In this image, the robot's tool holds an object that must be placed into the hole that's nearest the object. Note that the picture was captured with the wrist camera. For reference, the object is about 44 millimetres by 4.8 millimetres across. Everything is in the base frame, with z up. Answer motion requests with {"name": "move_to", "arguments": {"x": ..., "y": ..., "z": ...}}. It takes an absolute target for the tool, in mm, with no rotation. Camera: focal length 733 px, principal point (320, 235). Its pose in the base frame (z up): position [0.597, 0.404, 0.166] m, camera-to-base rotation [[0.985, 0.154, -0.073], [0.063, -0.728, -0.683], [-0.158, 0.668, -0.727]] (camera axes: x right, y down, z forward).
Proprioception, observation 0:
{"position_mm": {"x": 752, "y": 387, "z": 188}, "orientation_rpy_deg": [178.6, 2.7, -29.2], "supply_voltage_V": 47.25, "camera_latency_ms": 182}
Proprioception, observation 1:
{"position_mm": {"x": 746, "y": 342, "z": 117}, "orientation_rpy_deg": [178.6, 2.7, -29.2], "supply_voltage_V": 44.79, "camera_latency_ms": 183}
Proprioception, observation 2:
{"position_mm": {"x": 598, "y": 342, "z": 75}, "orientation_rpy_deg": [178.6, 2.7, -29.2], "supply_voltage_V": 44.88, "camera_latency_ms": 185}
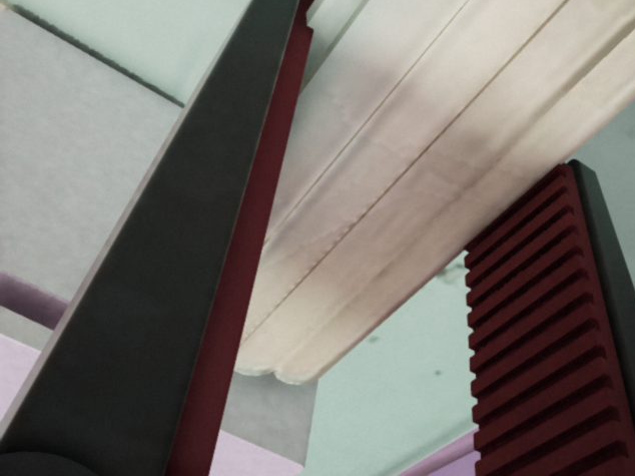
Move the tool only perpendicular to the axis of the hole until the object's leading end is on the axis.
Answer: {"name": "move_to", "arguments": {"x": 579, "y": 353, "z": 73}}
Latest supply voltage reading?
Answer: 44.88 V
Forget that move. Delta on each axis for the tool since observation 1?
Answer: {"x": -148, "y": 0, "z": -42}
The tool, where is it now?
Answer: {"x": 598, "y": 342, "z": 75}
